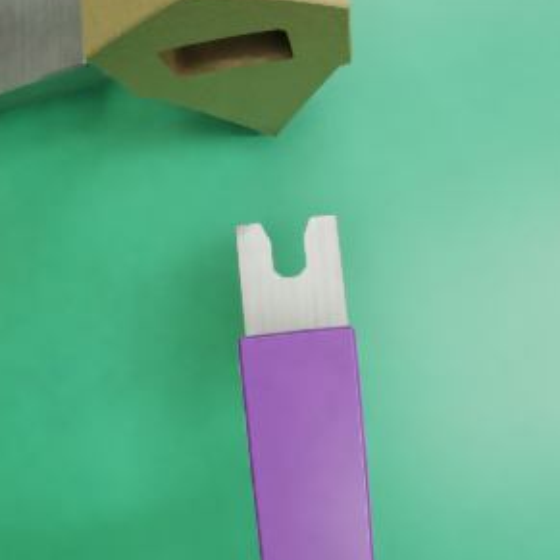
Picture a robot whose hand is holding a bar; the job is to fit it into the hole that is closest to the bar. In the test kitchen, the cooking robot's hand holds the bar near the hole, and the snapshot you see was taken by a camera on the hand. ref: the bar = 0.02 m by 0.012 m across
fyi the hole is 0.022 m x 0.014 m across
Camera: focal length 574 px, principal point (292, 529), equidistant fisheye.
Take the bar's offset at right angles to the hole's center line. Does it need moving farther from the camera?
No.

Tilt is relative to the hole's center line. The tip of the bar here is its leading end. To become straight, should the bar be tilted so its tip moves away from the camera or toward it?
It should be tilted so its tip moves toward the camera.

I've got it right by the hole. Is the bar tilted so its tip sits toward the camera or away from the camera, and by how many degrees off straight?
Tip away from the camera, 11°

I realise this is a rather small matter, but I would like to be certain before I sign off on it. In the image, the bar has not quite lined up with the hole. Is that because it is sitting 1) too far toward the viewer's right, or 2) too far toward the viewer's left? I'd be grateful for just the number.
1
